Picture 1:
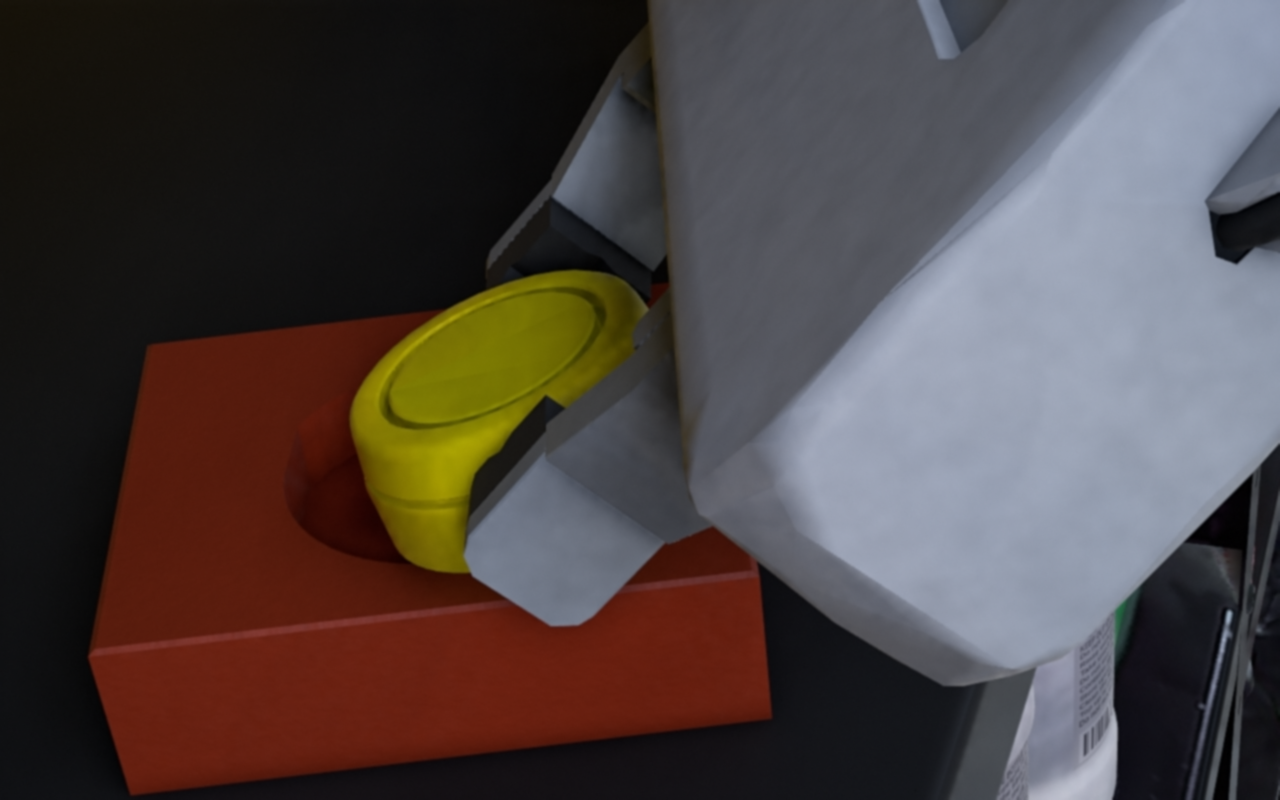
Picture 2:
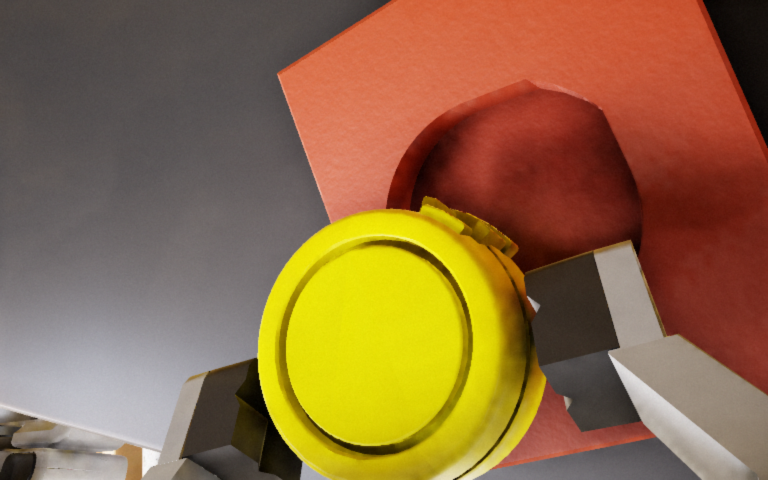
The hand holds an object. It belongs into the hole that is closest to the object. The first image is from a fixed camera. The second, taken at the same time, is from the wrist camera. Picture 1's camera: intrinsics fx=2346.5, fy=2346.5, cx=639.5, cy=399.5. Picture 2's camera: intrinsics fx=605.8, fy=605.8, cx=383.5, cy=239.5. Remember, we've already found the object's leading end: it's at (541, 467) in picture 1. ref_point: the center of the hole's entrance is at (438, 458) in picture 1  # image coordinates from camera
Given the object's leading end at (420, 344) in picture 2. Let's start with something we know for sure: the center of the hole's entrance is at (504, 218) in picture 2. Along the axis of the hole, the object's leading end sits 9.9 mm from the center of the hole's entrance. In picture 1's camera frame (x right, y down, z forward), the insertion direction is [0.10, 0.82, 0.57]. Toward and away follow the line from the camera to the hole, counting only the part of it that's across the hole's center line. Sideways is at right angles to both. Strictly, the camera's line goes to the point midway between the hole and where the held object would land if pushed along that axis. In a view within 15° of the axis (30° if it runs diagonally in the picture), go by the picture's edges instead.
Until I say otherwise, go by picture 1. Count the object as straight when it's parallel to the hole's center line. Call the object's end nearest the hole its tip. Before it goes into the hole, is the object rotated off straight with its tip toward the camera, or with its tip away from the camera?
It's rotated with its tip toward the camera.
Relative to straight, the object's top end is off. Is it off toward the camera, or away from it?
away
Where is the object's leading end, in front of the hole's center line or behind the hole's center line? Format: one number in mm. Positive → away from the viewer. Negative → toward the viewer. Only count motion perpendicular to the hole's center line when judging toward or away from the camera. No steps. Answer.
-19.7
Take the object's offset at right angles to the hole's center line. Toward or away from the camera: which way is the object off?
Toward the camera
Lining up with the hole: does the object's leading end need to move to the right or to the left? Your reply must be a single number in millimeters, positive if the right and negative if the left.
-13.4
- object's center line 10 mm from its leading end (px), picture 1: (510, 405)
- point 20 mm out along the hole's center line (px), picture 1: (416, 339)
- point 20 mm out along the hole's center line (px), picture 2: (465, 225)
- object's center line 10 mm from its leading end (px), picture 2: (395, 339)
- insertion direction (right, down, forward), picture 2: [0.45, -0.08, 0.89]
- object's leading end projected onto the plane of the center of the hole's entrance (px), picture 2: (441, 331)
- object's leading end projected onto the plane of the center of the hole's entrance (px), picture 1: (550, 526)
